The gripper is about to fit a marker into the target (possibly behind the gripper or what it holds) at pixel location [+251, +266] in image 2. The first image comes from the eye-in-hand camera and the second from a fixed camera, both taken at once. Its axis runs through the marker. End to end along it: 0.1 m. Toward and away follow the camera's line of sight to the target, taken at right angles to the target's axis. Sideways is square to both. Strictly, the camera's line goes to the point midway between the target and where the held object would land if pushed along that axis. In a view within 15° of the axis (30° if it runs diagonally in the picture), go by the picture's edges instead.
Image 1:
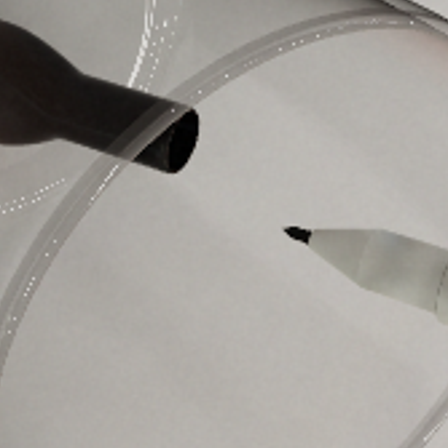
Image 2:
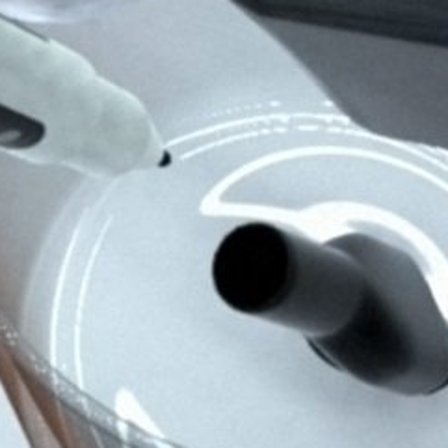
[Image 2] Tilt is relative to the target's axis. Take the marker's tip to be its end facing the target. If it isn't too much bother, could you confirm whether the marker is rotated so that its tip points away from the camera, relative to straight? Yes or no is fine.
Yes
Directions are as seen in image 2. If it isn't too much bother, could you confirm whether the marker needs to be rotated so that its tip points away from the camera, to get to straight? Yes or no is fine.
No
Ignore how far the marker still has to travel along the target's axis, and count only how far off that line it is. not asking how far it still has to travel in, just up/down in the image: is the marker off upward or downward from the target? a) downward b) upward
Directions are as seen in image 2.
b
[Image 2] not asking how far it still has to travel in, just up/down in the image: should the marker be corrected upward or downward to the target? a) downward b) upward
a
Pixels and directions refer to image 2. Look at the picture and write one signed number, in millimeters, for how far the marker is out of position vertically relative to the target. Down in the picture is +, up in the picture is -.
-7.1 mm
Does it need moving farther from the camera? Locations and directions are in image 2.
No.
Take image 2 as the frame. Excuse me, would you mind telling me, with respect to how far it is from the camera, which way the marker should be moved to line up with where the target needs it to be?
Nearer the camera
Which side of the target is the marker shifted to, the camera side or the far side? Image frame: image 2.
The far side, 3.5 mm.
